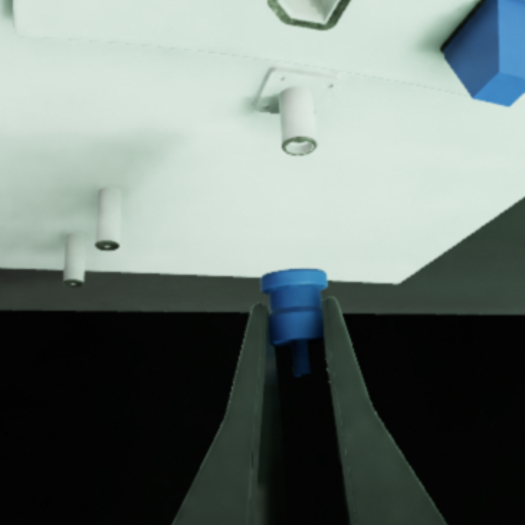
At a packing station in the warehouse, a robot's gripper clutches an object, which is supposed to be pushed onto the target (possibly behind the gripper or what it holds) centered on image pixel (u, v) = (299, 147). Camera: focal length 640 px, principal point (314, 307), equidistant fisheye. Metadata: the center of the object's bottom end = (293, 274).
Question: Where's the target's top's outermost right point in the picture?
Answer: (317, 146)

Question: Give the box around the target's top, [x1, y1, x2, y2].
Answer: [281, 138, 317, 156]

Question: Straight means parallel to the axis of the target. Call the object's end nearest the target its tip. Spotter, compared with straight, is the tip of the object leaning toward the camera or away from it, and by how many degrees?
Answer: Toward the camera, 8°

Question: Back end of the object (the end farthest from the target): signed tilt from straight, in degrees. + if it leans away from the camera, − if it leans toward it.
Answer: 8°

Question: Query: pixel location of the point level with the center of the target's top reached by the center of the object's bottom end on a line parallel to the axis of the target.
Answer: (284, 148)

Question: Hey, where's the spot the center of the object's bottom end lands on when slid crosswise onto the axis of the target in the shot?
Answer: (309, 273)

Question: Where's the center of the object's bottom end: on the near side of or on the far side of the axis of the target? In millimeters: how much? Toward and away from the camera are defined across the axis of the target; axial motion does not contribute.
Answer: near side, 0.3 mm

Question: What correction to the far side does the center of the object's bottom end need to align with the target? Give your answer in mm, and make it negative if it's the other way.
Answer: +0.3

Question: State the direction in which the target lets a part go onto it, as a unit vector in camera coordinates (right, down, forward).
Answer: [-0.08, -0.96, 0.27]

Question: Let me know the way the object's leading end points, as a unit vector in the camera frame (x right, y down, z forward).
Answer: [-0.09, -0.99, 0.14]

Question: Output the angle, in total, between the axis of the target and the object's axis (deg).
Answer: 8 deg
